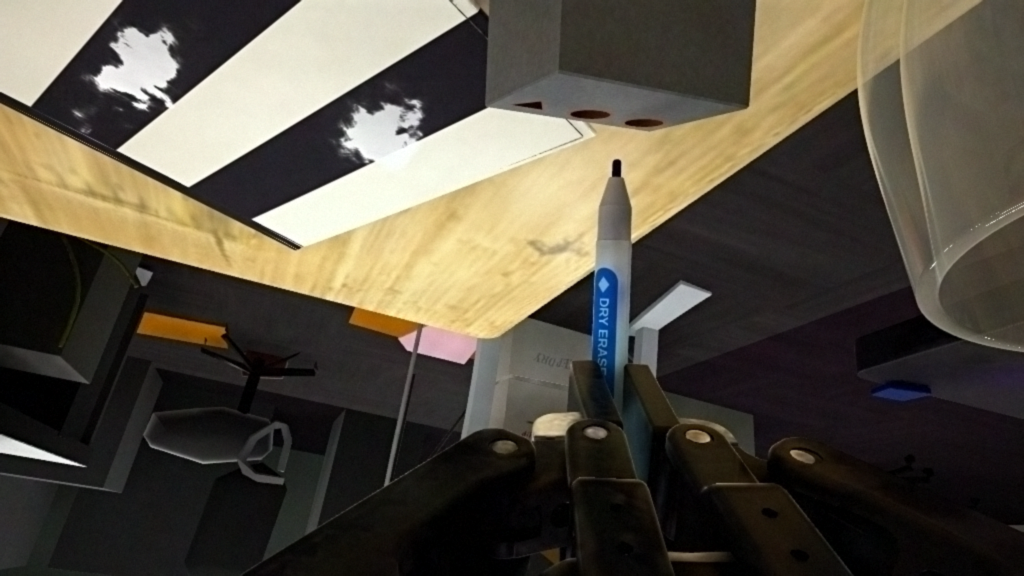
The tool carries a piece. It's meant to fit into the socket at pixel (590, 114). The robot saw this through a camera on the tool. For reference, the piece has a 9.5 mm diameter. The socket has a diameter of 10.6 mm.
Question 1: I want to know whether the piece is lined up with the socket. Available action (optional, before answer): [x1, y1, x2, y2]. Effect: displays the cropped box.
[480, 100, 720, 340]
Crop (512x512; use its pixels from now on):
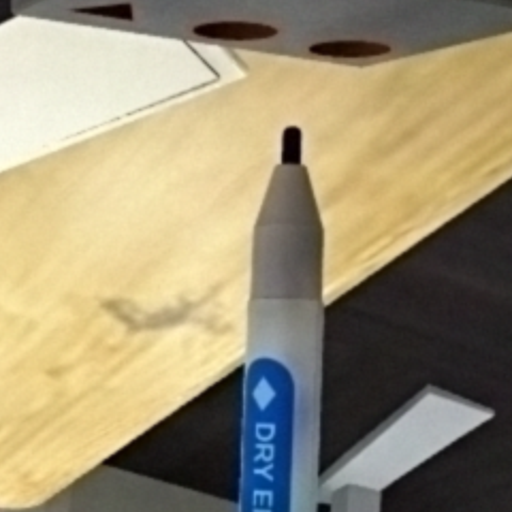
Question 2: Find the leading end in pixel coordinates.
[292, 126]
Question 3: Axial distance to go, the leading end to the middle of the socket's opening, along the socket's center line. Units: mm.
12 mm
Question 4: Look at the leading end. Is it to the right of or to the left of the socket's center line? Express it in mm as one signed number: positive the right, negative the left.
8
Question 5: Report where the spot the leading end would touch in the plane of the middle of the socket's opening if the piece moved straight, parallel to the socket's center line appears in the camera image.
[297, 32]
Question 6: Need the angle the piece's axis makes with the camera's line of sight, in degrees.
77 degrees
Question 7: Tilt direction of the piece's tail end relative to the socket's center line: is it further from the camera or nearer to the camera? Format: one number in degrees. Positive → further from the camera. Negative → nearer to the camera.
-5
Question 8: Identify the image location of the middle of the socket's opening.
[235, 31]
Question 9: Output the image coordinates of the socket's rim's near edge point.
[234, 21]
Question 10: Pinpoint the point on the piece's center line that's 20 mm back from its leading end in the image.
[286, 285]
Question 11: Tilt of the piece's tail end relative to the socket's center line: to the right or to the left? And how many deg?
Right, 1 degree
